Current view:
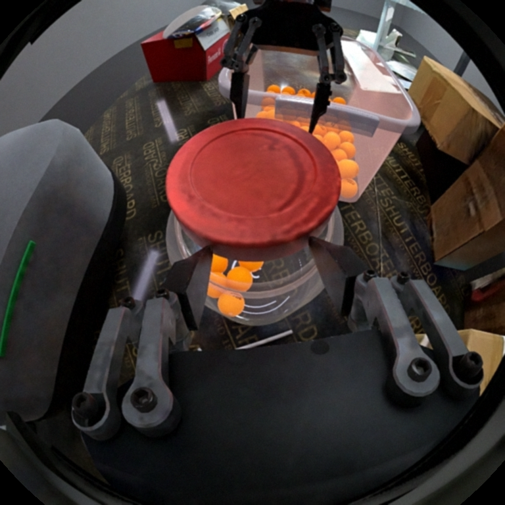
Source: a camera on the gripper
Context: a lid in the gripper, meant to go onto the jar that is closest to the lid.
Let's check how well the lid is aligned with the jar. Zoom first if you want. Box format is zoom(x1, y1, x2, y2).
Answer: zoom(130, 80, 390, 340)
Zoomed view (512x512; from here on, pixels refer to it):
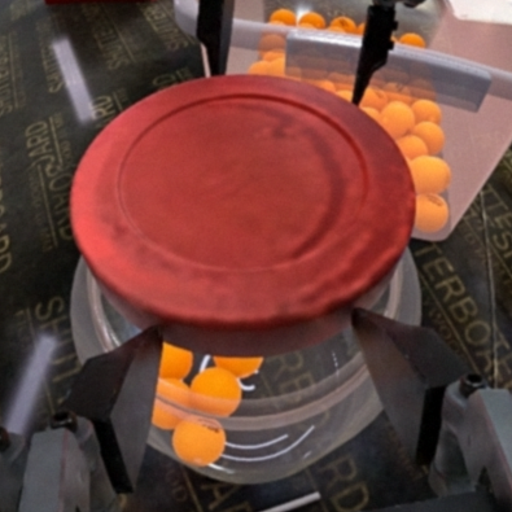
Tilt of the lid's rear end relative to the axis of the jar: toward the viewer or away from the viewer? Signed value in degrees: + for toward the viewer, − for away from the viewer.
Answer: -3
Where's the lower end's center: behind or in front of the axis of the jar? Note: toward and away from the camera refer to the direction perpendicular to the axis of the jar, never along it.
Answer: behind
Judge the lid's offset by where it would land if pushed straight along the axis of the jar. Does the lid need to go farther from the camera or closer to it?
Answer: Closer to the camera, by 8.4 mm.
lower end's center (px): (242, 206)
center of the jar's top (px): (243, 247)
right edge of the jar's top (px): (400, 246)
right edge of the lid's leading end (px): (398, 206)
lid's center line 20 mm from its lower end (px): (242, 170)
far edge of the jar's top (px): (239, 135)
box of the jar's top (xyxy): [86, 135, 402, 410]
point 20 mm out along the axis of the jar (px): (242, 219)
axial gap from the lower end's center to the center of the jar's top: 17.9 mm
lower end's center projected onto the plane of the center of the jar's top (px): (243, 231)
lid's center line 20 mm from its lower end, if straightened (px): (241, 172)
